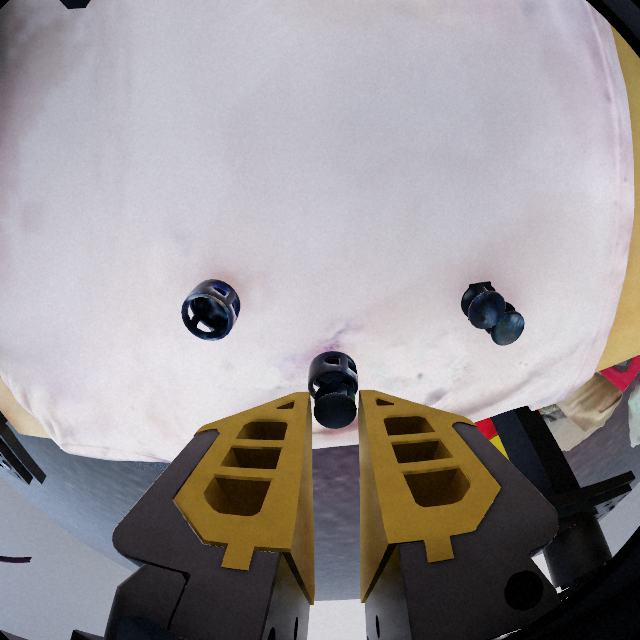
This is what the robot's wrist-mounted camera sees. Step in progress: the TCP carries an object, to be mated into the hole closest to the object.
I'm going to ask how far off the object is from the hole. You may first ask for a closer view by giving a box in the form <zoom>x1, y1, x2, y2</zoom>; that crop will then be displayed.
<zoom>290, 360, 390, 460</zoom>
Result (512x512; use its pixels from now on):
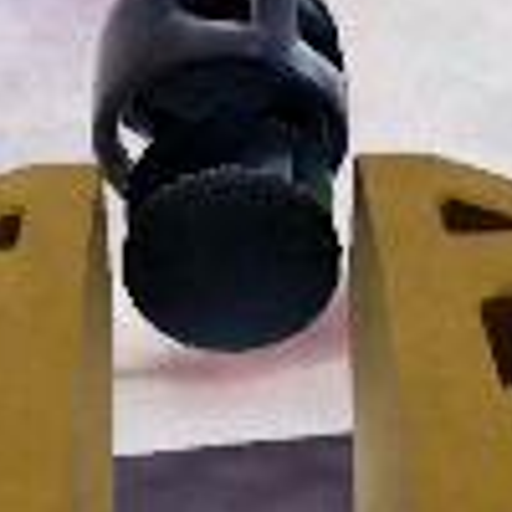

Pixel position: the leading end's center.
(229, 199)

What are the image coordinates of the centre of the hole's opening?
(221, 149)

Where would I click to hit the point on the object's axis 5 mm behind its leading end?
(230, 246)

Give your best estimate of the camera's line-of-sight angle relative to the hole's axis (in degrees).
44°

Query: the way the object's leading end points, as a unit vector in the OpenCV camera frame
[0.02, -0.34, 0.94]

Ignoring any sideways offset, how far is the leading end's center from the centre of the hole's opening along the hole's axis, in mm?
1.9 mm

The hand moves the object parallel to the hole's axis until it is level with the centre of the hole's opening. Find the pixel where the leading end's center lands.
(228, 179)

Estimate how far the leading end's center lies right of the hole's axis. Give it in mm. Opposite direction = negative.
0.4

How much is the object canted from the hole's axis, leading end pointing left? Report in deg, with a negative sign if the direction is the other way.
0

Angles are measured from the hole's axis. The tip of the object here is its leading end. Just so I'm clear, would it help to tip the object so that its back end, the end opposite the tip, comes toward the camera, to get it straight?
No

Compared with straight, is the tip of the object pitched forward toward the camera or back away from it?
The tip is pitched back away from the camera.

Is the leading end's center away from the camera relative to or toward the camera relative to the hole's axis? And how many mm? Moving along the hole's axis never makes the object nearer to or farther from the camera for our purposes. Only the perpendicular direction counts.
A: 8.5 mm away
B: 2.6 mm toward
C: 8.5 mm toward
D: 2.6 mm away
D

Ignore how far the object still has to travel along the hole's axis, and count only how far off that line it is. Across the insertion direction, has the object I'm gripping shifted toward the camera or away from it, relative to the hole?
It has shifted away from the camera.
